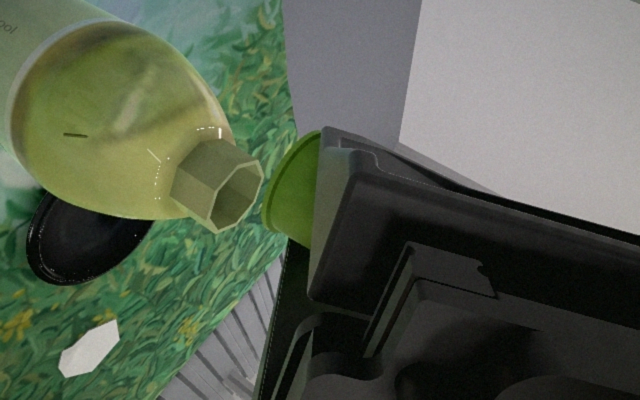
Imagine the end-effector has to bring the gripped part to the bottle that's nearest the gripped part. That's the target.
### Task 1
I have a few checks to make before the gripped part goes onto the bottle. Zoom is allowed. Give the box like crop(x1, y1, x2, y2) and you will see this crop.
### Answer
crop(140, 30, 400, 290)
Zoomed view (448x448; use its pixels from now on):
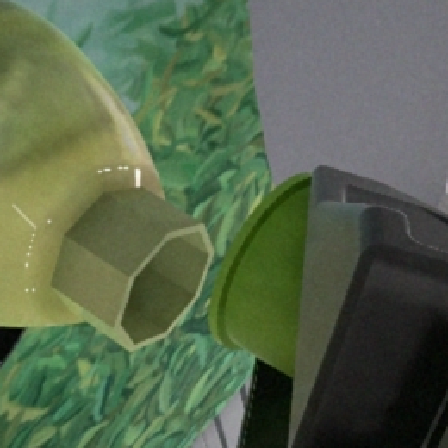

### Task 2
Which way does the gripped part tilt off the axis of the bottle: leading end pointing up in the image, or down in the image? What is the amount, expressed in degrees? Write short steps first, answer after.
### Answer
Leading end at [271, 261]
10 mm back along its center line: [319, 288]
If it were straight, that would be at [319, 289]
The difference has a component of 1.2 px up in the image
At about 6.07 px/mm, that's 1.2 / 6.07 = 0.2 mm
Its back end leans asin(0.2 / 10) = 1° that way, so its leading end points down in the image
=> down, 1 degree

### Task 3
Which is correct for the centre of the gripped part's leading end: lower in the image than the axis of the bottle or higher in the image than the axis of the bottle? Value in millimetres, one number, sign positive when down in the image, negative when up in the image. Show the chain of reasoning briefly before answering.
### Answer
Leading end at [271, 261], bottle at [166, 288]
Gap along the axis ≈ 17.3 mm
Pushed straight on, it lands at [192, 213]
Its miss has a component of 76.9 px up in the image
Scale that way ≈ 5.61 px/mm
Offset = 76.9 / 5.61 = 13.7 mm
=> -13.7

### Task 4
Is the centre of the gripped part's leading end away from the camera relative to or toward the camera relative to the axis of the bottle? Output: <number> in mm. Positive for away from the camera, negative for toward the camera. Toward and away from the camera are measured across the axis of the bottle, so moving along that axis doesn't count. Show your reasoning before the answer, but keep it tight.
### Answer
Leading end at [271, 261], bottle at [166, 288]
Gap along the axis ≈ 17.3 mm
Pushed straight on, it lands at [192, 213]
Its miss has a component of 17.8 px toward the camera
Scale that way ≈ 2.65 px/mm
Offset = 17.8 / 2.65 = 6.7 mm
=> -6.7

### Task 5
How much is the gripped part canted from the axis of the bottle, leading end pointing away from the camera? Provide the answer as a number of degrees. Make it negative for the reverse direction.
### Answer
+1
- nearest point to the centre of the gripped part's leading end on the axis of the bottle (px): [241, 336]
